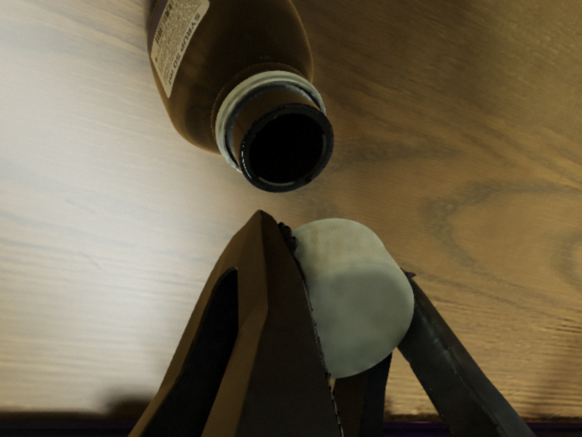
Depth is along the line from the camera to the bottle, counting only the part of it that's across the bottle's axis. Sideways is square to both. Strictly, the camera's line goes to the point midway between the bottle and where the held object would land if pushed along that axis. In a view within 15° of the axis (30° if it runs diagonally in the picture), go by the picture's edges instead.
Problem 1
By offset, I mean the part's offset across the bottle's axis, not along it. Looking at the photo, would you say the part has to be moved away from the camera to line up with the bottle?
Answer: No
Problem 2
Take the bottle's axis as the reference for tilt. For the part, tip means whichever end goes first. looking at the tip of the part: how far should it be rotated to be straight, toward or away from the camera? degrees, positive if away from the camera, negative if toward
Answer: -8°
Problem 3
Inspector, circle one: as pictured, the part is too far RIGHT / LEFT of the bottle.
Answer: Left
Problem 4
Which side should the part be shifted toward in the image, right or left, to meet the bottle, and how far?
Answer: Right, 8 mm
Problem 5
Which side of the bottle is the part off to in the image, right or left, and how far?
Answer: Left, 8 mm
